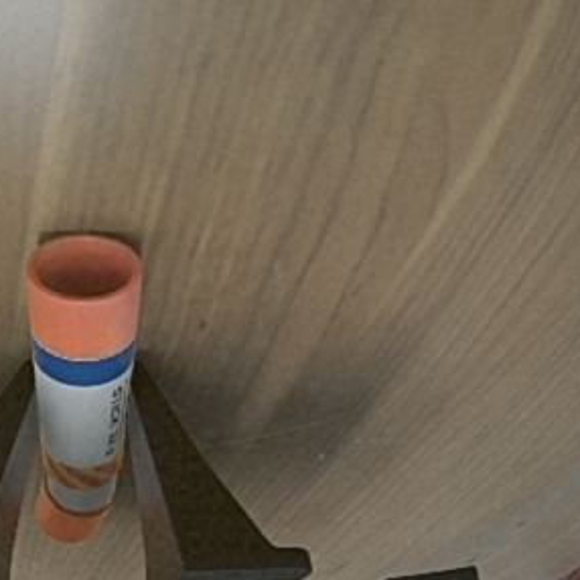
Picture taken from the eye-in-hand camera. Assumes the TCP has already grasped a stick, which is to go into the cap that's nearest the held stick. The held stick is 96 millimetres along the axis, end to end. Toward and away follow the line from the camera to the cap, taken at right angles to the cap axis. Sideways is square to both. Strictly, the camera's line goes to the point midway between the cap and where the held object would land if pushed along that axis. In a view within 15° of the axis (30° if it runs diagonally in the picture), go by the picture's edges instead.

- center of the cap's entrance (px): (80, 485)
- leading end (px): (81, 482)
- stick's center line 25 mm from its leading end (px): (82, 443)
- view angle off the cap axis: 33 deg
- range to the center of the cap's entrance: 19.9 cm
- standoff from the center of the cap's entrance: 5 mm
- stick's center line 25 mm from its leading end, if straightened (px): (98, 443)
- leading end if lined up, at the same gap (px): (83, 478)
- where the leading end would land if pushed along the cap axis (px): (79, 488)

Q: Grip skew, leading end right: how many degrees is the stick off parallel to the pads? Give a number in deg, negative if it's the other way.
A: 0

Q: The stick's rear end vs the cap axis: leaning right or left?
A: left

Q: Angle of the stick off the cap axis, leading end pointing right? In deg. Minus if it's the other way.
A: 11

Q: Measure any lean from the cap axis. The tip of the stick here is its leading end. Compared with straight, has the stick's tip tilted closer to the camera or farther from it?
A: Farther from the camera.

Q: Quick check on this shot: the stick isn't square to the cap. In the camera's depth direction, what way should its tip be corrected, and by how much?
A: Toward the camera, 5°

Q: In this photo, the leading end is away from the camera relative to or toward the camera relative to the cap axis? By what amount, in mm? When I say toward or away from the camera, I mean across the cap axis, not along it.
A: toward, 2 mm
